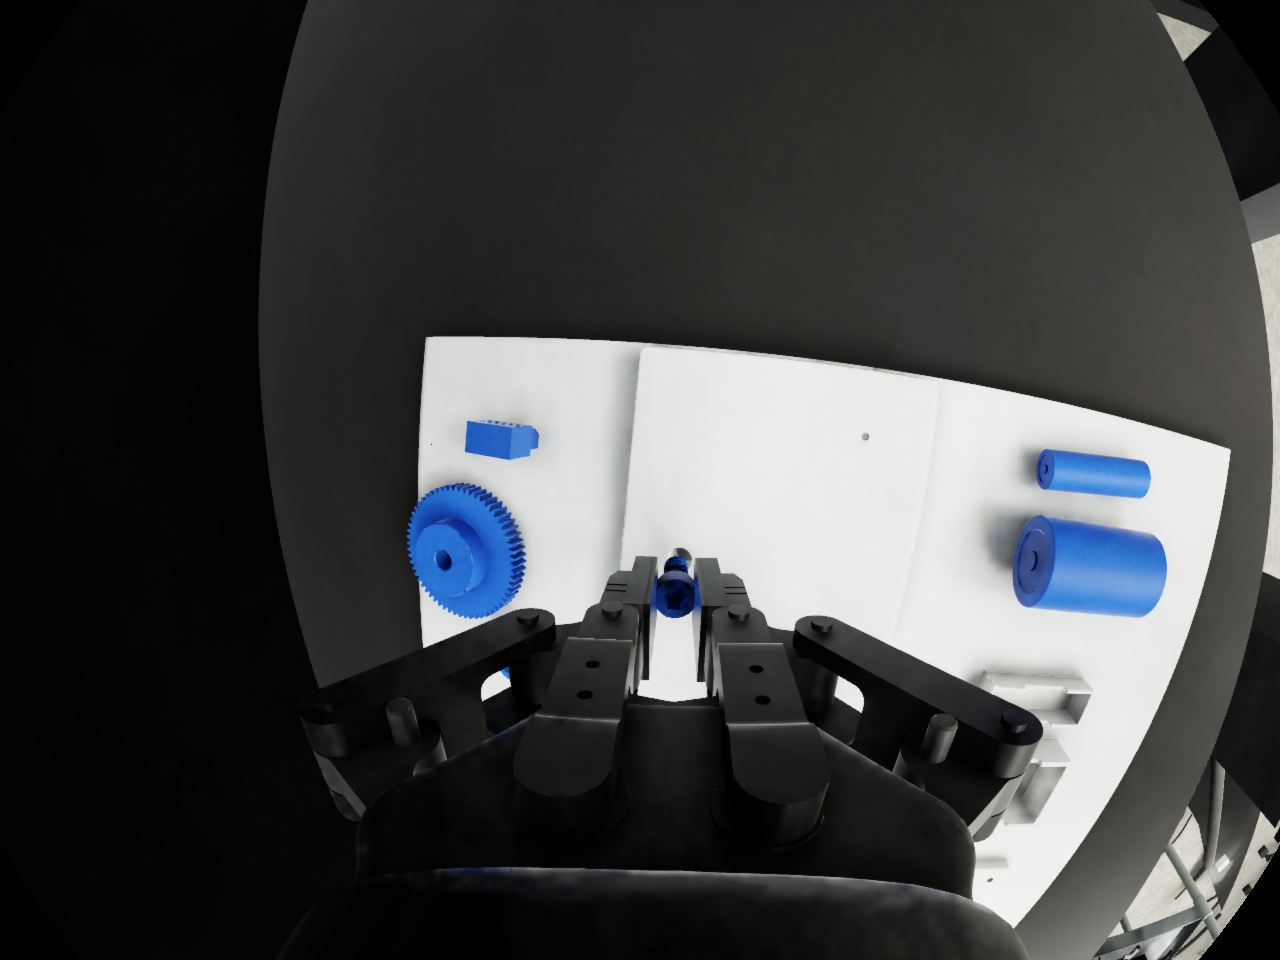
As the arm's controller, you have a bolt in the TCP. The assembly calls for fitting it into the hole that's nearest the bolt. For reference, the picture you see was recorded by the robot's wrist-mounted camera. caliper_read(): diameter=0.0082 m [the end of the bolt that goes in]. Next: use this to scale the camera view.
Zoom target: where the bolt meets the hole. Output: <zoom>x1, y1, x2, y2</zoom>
<zoom>620, 520, 720, 620</zoom>
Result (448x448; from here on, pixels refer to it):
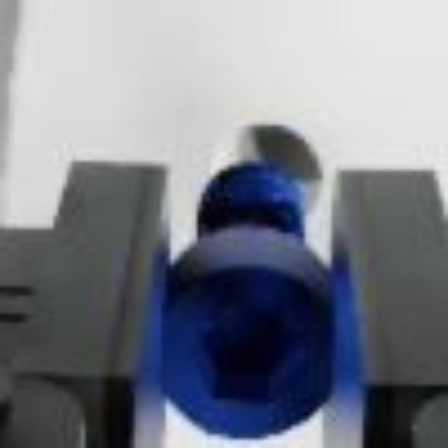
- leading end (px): (251, 209)
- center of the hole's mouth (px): (266, 177)
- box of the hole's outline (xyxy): [213, 124, 319, 230]
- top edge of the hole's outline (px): (267, 124)
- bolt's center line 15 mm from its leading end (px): (249, 281)
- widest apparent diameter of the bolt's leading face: 107 px
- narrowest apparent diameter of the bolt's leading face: 98 px
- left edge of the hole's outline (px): (212, 173)
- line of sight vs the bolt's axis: 20°
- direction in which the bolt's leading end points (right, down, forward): [0.08, -0.18, 0.98]
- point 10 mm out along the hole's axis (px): (237, 214)
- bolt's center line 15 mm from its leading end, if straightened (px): (202, 270)
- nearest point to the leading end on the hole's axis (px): (241, 208)
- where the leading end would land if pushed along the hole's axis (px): (275, 178)
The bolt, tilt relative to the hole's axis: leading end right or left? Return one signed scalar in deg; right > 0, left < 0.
-13
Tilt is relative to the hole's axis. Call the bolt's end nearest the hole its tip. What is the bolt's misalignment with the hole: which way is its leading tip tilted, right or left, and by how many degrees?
Left, 13 degrees
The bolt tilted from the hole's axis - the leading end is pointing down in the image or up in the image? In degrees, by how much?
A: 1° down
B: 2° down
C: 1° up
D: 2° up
D
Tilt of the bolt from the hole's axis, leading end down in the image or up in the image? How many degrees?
2° up
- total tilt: 13°
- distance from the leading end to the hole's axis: 1 mm
